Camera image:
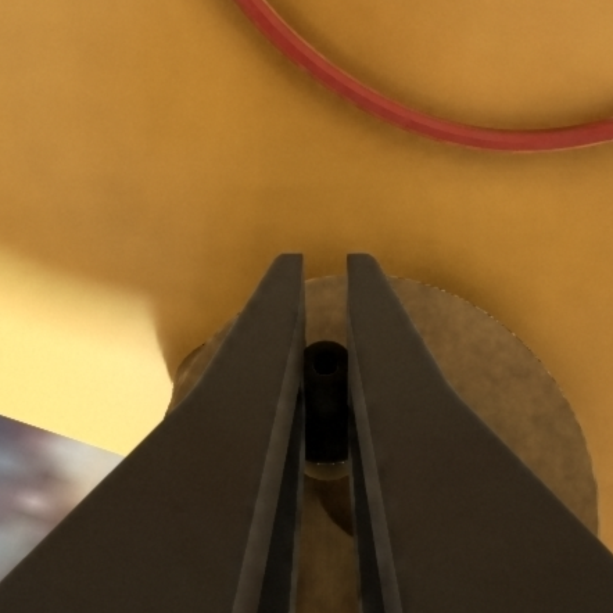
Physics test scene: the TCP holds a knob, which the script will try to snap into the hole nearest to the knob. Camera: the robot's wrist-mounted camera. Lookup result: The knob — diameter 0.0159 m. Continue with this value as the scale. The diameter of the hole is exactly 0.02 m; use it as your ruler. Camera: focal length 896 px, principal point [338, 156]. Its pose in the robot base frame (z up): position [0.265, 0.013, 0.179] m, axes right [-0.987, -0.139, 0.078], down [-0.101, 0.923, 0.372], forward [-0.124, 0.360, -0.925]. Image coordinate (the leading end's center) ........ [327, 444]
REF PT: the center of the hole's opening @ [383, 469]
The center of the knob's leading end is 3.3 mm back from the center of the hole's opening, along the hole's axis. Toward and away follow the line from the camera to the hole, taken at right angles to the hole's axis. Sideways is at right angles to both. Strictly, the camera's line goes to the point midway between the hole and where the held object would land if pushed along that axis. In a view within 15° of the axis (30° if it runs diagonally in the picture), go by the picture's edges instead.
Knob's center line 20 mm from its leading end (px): [325, 366]
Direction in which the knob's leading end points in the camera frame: [0.01, 0.70, 0.72]
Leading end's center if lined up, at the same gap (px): [388, 462]
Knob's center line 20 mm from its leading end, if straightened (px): [353, 386]
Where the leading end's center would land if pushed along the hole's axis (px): [324, 453]
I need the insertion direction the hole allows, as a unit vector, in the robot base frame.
[0.00, 0.86, -0.52]
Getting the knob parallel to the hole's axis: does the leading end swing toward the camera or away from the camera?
Away
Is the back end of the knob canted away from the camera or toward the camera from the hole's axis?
Away
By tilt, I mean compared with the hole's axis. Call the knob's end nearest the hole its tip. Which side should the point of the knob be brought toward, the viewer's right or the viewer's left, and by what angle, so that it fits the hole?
The viewer's left, 11.7°
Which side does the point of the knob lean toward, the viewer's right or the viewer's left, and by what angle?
The viewer's right, 11.7°
